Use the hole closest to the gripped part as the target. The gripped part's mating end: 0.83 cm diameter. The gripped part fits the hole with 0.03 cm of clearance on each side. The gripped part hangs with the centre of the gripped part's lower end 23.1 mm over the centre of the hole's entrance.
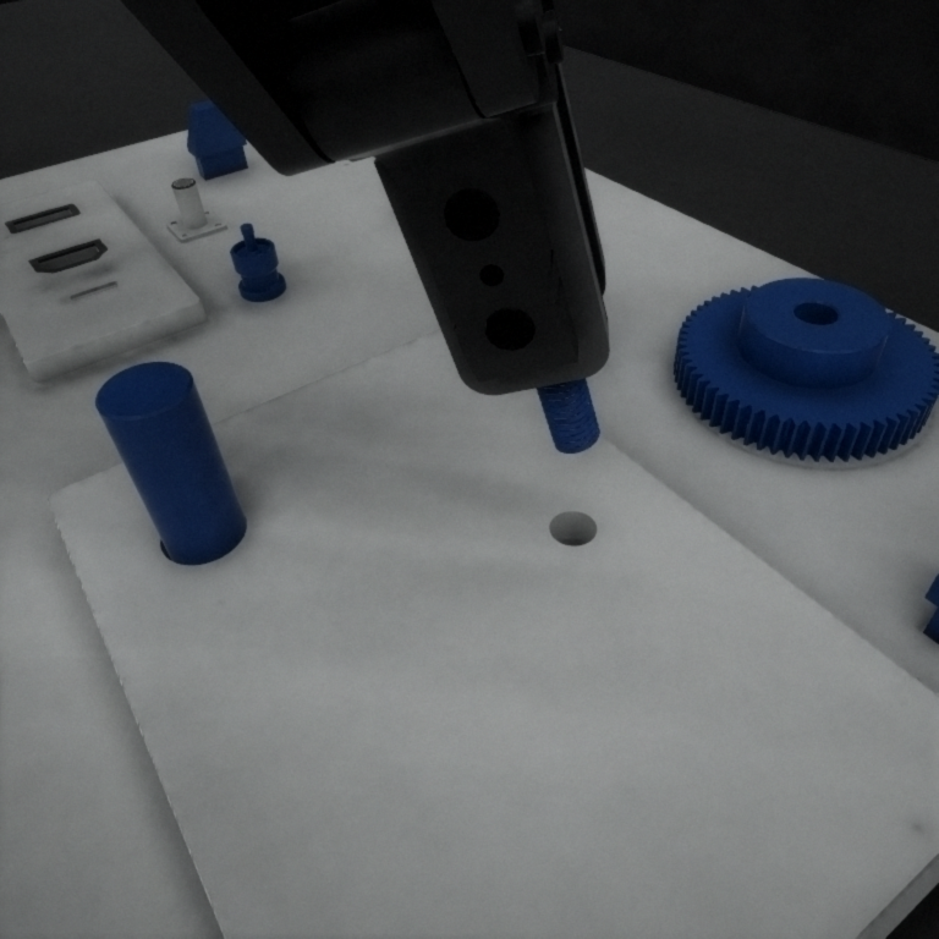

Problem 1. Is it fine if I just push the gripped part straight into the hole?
No. Swing the gripped part's top 16° right, pivoting on its lower end. Then guide it straight in.
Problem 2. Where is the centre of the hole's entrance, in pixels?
[573, 527]
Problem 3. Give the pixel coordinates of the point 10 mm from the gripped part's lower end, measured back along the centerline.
[563, 393]
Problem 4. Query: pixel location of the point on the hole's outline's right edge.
[596, 529]
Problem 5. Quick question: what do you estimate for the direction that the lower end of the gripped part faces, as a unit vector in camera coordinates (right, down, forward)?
[0.32, 0.72, 0.61]
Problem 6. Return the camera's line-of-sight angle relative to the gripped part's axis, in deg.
52
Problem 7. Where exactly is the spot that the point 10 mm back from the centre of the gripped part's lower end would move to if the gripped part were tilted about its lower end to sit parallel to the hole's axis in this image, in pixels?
[579, 392]
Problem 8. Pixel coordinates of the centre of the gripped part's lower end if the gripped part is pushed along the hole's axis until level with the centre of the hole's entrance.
[572, 527]
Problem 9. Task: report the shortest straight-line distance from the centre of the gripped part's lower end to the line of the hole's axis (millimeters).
0.2
